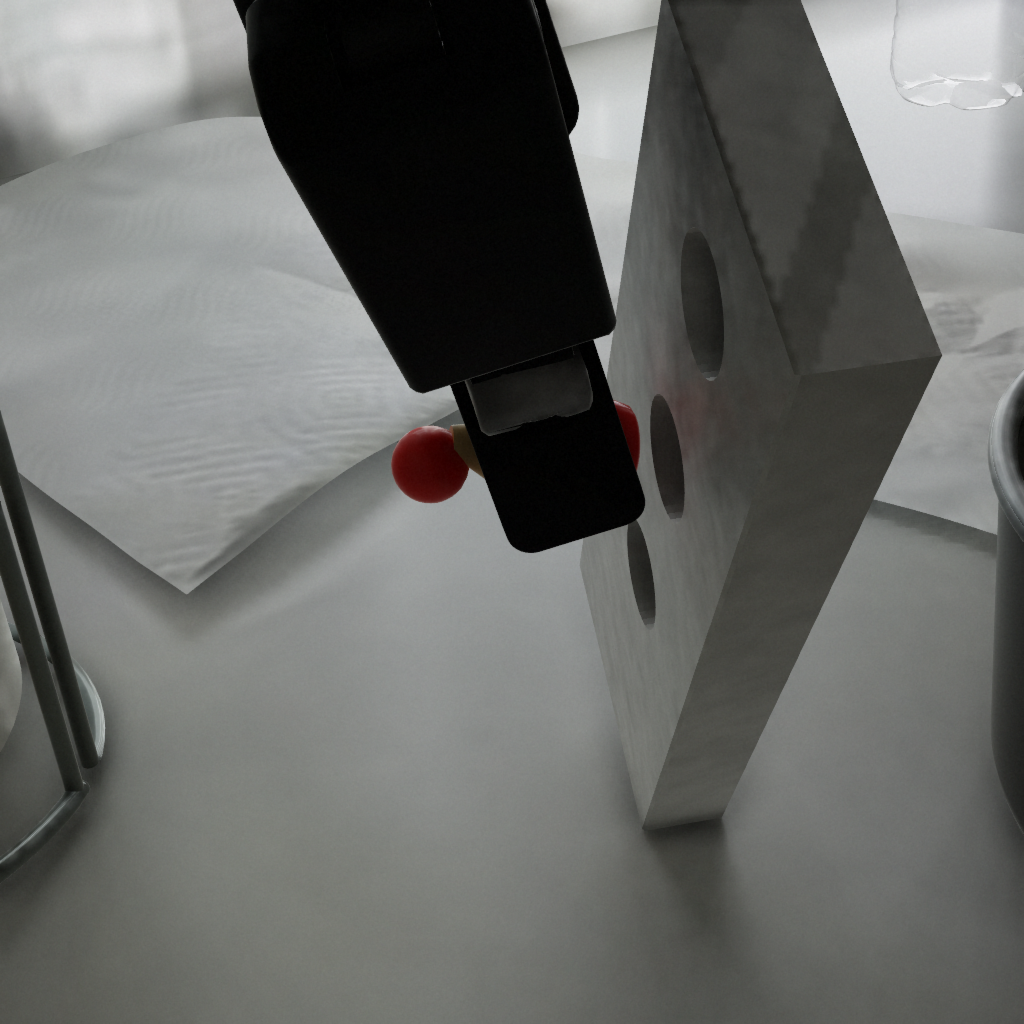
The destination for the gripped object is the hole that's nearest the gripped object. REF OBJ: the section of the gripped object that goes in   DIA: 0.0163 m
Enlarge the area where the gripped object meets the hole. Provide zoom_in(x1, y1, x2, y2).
zoom_in(270, 150, 730, 610)
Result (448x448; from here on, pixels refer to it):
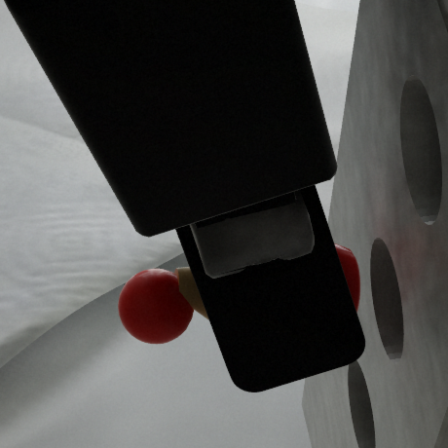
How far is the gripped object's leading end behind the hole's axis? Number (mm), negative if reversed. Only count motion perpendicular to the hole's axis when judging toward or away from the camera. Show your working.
Leading end at [351, 287], hole at [386, 300]
Gap along the axis ≈ 5.7 mm
Pushed straight in, it lands at [385, 282]
Its miss has a component of 2.2 px toward the viewer
Scale that way ≈ 1.35 px/mm
Offset = 2.2 / 1.35 = 1.6 mm
So: -1.6
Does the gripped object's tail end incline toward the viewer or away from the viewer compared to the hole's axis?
toward
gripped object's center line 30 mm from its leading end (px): [169, 287]
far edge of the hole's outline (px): [372, 302]
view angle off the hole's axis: 77 degrees
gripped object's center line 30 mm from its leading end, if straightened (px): [170, 314]
